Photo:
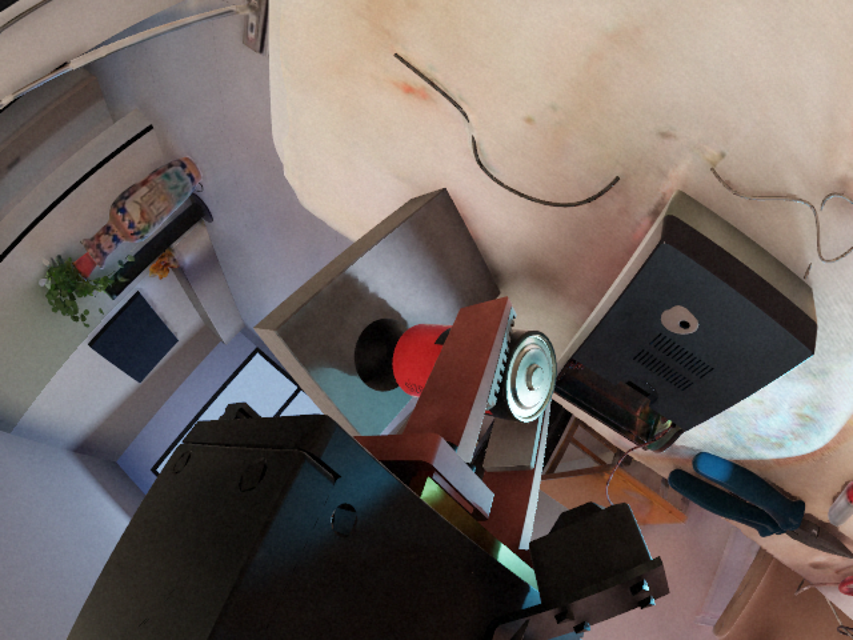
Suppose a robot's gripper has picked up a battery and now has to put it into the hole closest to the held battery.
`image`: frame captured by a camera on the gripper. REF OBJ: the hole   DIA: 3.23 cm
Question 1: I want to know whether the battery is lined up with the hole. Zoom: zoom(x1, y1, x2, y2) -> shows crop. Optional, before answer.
zoom(270, 230, 530, 490)
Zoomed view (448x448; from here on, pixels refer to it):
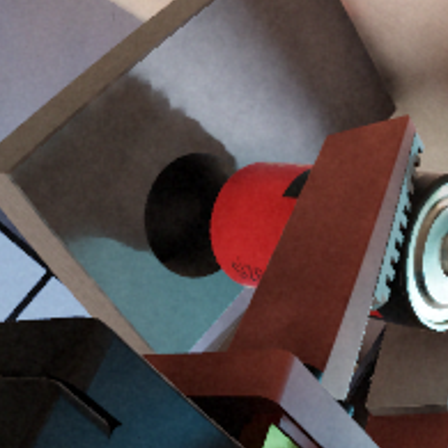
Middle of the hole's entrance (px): [199, 215]
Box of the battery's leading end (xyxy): [208, 161, 305, 286]
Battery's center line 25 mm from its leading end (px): [332, 236]
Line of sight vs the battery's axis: 41 degrees
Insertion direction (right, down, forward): [-0.64, -0.02, 0.77]
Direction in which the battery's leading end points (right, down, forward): [-0.66, -0.03, 0.75]
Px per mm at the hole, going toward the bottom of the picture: 3.9
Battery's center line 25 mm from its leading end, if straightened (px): [331, 234]
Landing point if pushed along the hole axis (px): [228, 220]

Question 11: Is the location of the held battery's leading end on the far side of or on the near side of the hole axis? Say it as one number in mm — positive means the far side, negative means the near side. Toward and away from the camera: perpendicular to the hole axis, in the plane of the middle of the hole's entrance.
9.3

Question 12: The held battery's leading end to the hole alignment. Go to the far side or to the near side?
Near side
